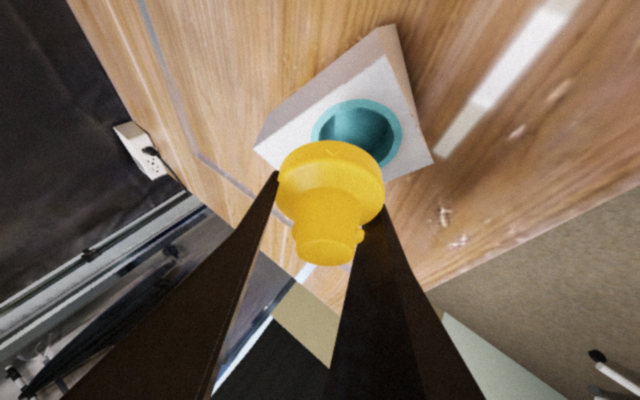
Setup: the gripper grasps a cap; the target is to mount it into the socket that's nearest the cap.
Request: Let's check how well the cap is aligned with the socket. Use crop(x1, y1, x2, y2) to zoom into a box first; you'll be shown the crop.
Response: crop(160, 0, 470, 310)
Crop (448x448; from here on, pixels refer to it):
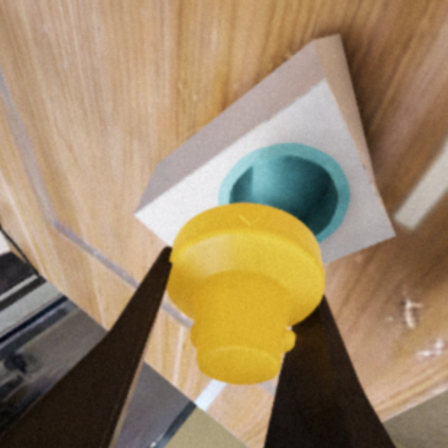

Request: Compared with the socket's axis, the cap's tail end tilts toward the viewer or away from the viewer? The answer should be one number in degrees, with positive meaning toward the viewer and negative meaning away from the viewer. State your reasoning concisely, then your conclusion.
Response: Leading end at (244, 265)
30 mm back along its center line: (238, 366)
If it were straight, that would be at (237, 366)
The difference has a component of 0.1 px toward the viewer
At about 2.13 px/mm, that's 0.1 / 2.13 = 0.0 mm
Its tail end leans asin(0.0 / 30) = 0° that way
So: 0

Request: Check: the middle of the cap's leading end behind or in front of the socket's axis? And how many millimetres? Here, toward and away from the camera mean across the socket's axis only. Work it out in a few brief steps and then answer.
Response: Leading end at (244, 265), socket at (281, 207)
Gap along the axis ≈ 43.8 mm
Pushed straight in, it lands at (251, 178)
Its miss has a component of 29.4 px toward the viewer
Scale that way ≈ 2.31 px/mm
Offset = 29.4 / 2.31 = 12.7 mm
So: 12.7 mm in front
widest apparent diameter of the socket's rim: 110 px
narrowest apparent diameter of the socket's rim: 91 px
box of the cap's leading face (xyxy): [171, 202, 320, 308]
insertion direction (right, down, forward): [0.08, -0.77, 0.64]
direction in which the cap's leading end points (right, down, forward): [0.08, -0.77, 0.64]
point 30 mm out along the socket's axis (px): (283, 262)
